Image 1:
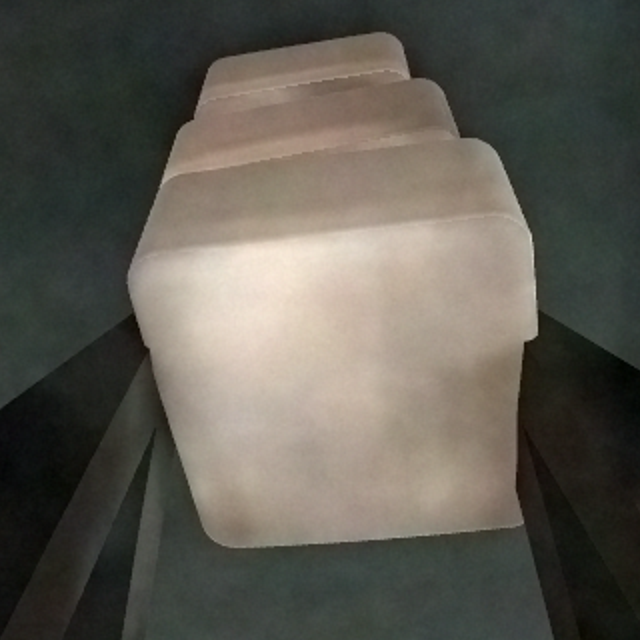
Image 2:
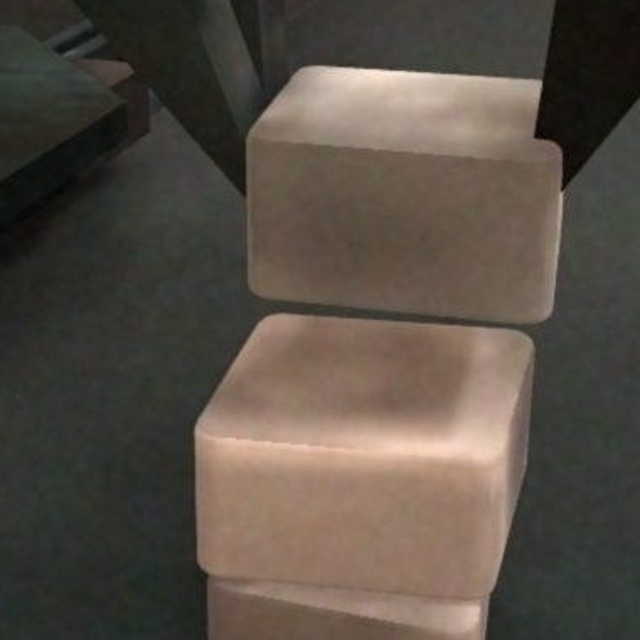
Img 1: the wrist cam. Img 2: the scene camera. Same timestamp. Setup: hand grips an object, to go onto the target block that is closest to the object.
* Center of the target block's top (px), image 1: (323, 282)
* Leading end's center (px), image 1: (347, 305)
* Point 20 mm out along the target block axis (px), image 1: (325, 365)
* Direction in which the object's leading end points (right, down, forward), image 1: [-0.01, -0.39, 0.92]
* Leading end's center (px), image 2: (410, 259)
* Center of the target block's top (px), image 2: (376, 373)
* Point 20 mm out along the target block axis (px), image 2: (380, 238)
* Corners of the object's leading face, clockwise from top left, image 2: (297, 204), (561, 222), (550, 328), (231, 303)
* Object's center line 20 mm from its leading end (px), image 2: (414, 118)
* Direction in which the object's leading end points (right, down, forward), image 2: [-0.03, 0.95, 0.31]
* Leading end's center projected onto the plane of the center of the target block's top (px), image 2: (406, 360)
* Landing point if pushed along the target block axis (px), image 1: (343, 246)

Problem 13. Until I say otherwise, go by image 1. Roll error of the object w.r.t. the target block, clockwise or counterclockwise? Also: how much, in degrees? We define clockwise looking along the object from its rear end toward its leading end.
Clockwise, 1°

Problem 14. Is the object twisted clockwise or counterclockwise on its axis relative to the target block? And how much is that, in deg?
Clockwise, 1°

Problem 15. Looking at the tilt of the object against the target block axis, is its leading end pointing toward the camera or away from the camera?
Away

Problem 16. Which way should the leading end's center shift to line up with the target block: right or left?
Left

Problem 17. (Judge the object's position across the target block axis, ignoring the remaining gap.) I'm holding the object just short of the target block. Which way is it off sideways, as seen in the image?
Right.

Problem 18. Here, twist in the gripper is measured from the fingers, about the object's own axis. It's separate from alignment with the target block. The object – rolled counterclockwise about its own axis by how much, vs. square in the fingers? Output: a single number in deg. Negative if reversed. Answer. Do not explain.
7

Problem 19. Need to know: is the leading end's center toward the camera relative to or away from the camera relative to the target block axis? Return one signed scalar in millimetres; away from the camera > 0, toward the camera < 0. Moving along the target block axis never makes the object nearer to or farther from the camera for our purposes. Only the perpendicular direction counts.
-5.4

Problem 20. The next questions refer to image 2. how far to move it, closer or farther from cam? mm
closer, 4.6 mm

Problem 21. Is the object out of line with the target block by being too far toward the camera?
No
